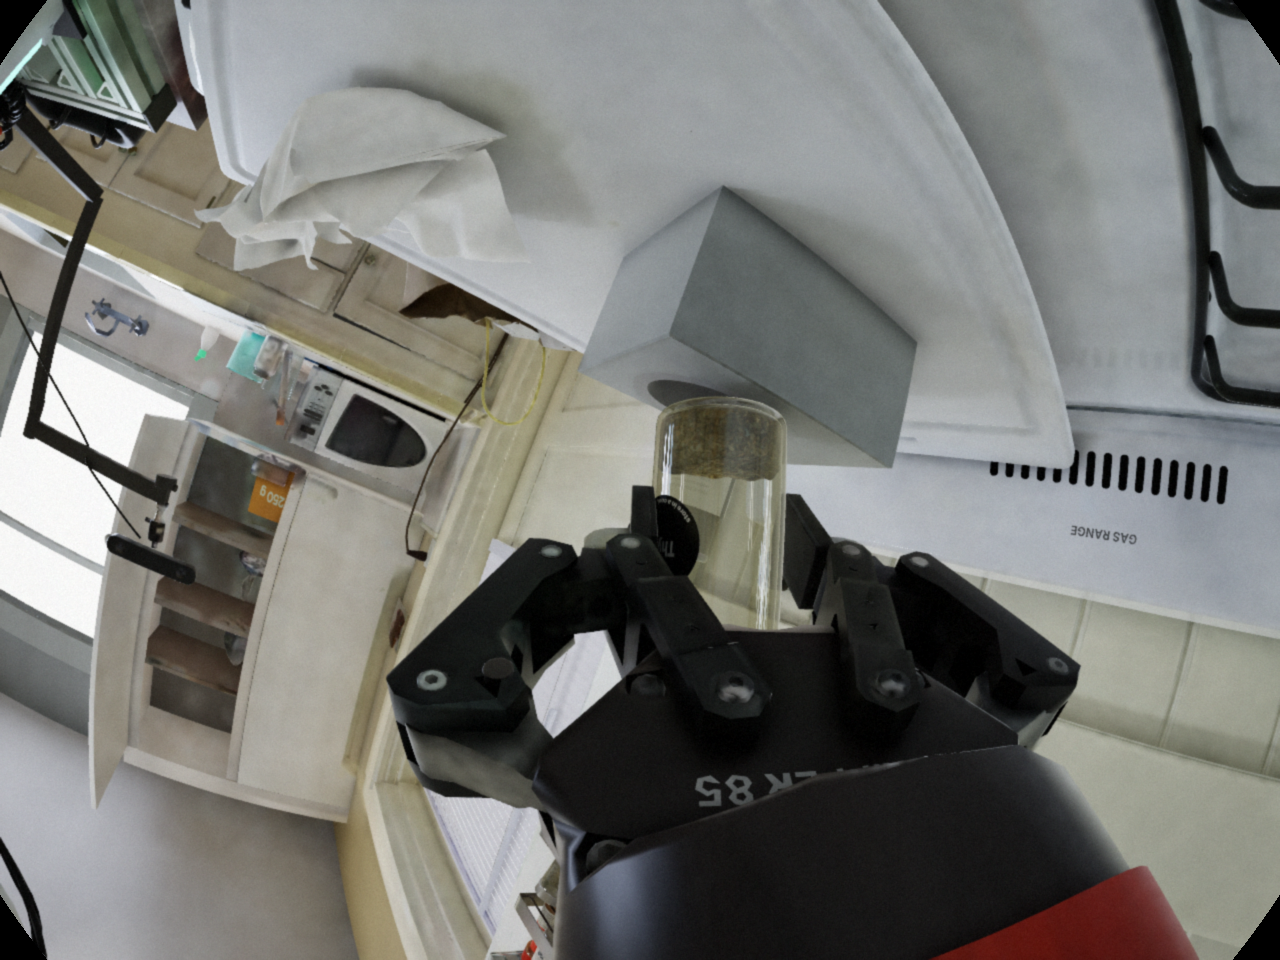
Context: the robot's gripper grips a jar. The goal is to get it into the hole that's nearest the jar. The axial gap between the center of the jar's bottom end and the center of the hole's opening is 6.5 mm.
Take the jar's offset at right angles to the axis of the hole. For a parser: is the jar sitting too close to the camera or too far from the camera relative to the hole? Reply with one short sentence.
It is too close to the camera.
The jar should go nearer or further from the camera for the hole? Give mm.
Further, 21.6 mm.
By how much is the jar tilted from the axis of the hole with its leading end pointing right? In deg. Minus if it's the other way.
-15.0
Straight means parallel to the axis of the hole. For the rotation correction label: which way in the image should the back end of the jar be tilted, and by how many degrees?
Left, 15.0°
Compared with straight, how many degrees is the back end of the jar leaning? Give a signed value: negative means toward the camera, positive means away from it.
-2.2°
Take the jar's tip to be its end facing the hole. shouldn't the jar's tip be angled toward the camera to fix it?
yes
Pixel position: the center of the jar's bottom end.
(722, 413)
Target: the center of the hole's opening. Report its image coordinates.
(706, 407)
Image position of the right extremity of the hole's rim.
(765, 427)
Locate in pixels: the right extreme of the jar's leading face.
(780, 417)
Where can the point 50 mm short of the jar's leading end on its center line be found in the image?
(714, 565)
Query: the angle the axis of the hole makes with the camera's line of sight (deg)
74.0 degrees
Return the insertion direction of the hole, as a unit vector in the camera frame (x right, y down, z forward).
[0.33, -0.94, 0.11]
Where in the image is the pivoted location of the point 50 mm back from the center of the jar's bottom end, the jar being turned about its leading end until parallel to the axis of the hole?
(674, 557)
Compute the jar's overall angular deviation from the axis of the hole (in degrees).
15.2 degrees
